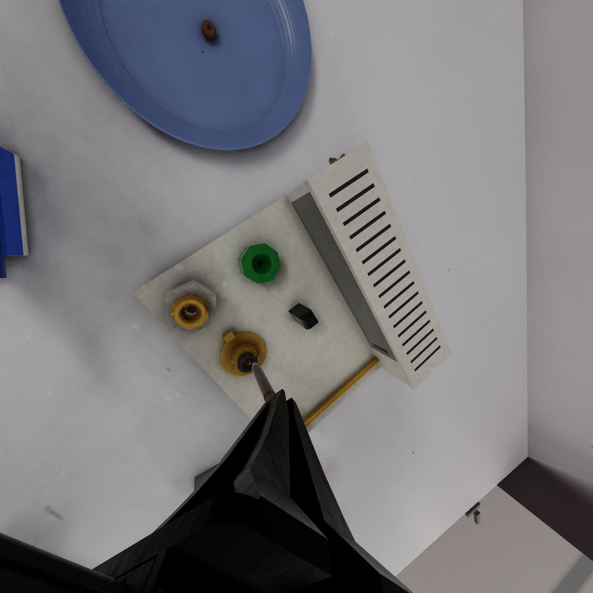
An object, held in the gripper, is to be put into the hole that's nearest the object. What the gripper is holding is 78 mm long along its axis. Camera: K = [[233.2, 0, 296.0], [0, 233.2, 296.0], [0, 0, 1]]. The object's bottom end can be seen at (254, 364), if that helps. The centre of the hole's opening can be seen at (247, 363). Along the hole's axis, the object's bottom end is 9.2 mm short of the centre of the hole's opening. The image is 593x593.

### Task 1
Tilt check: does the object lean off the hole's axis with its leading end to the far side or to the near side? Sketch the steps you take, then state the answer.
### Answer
Leading end at (254, 364)
50 mm back along its center line: (267, 391)
If it were straight, that would be at (269, 397)
The difference has a component of 6.3 px to the near side
At about 1.32 px/mm, that's 6.3 / 1.32 = 4.8 mm
Its rear end leans asin(4.8 / 50) = 6° that way, so its leading end points to the far side
=> far side
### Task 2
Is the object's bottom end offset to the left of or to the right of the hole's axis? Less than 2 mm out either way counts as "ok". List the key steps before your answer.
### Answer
Leading end at (254, 364), hole at (247, 363)
Gap along the axis ≈ 9.2 mm
Pushed straight in, it lands at (252, 359)
Its miss has a component of 5.7 px right
Scale that way ≈ 1.18 px/mm
Offset = 5.7 / 1.18 = 4.8 mm
=> right
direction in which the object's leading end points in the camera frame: [-0.34, -0.08, 0.94]
